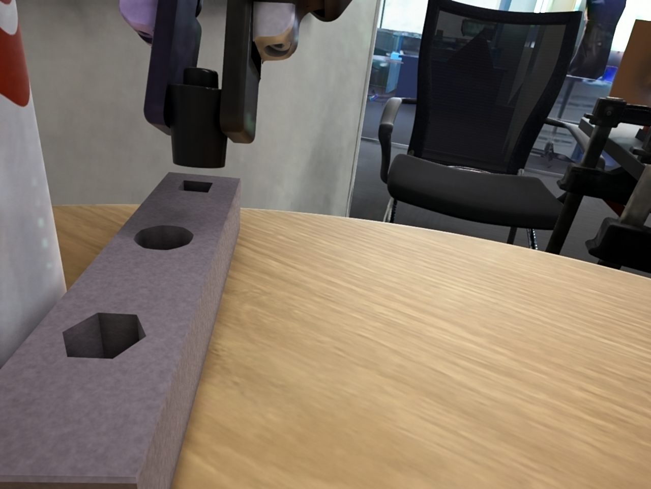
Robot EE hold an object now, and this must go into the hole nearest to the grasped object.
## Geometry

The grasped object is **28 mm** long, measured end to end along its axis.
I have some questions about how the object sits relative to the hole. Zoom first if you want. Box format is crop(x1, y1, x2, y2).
crop(20, 40, 330, 350)
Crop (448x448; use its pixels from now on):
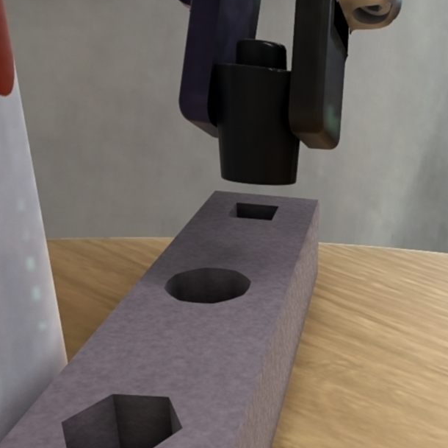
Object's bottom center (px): (259, 180)
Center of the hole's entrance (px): (208, 284)
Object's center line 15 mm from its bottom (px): (260, 108)
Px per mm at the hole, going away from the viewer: 1.9
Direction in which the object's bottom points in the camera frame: [-0.10, 0.96, 0.27]
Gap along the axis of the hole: 24.7 mm
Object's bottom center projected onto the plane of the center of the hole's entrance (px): (260, 283)
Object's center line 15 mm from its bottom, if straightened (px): (258, 109)

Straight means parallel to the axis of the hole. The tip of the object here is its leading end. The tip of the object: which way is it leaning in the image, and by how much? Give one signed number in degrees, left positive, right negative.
2°

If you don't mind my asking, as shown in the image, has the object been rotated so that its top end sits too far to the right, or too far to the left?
Its top end sits 2° too far to the right.

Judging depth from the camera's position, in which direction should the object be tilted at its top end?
Toward the camera's position

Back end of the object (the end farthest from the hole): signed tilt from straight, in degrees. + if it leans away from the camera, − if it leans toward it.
11°
